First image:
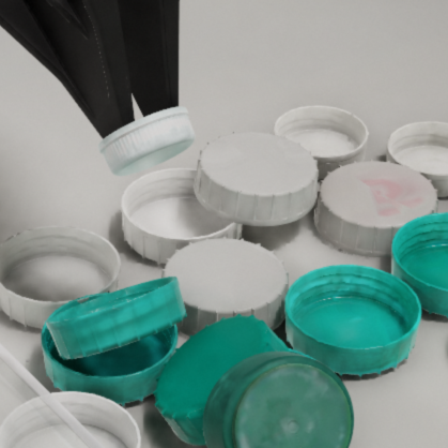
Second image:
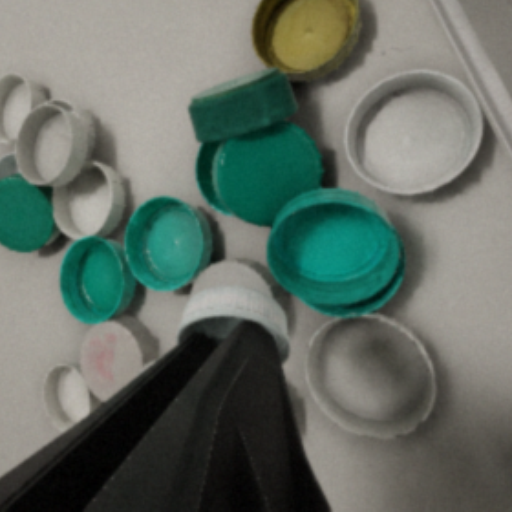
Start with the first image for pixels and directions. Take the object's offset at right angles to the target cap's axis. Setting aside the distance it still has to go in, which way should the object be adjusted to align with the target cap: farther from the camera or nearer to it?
Farther

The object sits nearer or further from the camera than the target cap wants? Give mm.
Nearer, 5 mm.

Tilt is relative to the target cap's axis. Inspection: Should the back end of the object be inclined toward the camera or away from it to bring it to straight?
The back end should be inclined 11° toward the camera.

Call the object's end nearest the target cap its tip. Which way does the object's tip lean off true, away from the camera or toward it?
Toward

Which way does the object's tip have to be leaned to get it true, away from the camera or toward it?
Away

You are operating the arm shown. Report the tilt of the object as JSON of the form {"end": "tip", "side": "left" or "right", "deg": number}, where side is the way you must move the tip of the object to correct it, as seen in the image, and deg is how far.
{"end": "tip", "side": "left", "deg": 4}

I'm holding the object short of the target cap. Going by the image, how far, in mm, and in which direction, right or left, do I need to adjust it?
25 mm, left
